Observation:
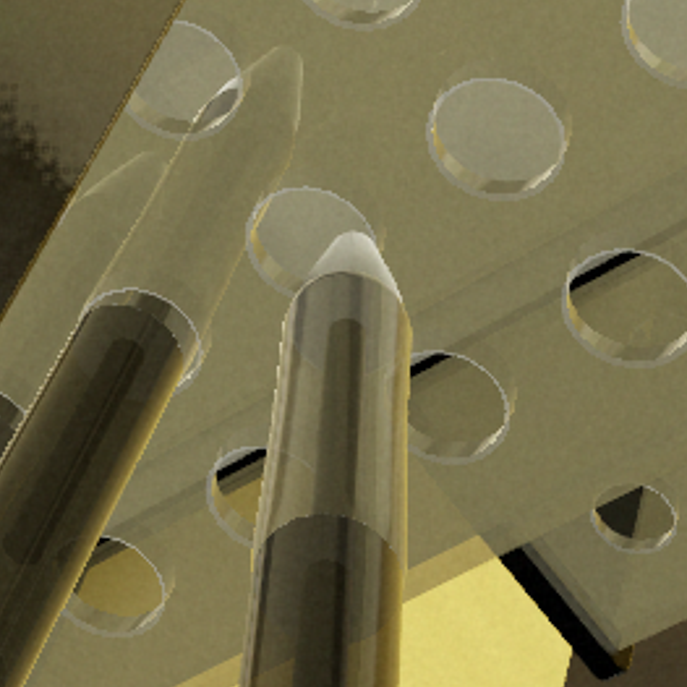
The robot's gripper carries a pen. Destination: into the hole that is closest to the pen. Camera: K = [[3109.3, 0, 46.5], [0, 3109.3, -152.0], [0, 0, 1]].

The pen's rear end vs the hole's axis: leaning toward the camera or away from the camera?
toward
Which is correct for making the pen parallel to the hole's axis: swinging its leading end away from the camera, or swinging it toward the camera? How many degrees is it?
9 degrees toward
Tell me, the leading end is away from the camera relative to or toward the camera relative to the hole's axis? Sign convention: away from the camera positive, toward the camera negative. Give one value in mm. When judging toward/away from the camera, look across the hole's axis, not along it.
-3
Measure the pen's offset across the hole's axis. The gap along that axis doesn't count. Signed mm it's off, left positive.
-3 mm
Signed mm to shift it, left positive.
3 mm
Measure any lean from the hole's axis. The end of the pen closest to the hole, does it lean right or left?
It leans left.
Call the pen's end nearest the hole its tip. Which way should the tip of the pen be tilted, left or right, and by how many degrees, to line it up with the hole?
Right, 8 degrees
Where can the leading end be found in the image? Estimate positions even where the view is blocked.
[353, 246]
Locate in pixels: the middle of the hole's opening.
[311, 245]
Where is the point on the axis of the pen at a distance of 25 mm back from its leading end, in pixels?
[343, 380]
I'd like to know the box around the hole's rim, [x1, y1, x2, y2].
[251, 190, 372, 299]
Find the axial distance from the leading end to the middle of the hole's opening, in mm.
2
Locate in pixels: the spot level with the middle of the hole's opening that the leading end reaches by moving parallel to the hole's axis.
[359, 233]
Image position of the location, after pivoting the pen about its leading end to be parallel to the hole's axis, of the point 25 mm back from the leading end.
[287, 402]
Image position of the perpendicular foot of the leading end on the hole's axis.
[305, 258]
